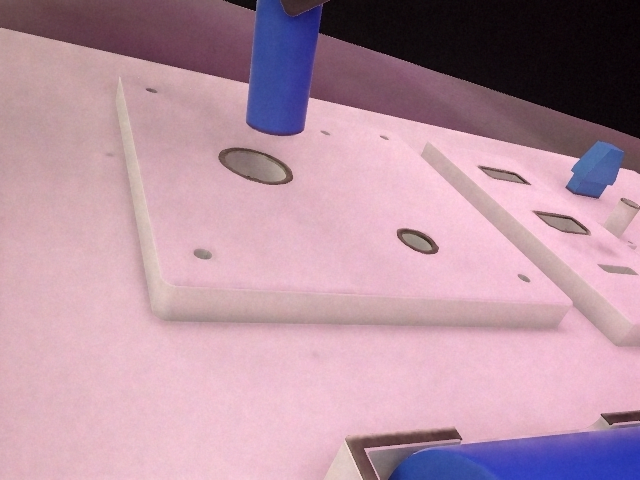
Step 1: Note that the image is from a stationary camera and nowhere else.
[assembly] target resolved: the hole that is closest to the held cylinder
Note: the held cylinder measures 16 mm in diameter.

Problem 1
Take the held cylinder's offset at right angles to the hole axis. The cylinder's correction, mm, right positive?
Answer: -1.6 mm
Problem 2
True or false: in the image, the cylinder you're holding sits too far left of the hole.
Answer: False
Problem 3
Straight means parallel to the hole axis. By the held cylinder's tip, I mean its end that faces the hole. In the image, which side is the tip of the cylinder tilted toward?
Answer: Right
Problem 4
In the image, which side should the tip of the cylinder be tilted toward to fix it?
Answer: Left
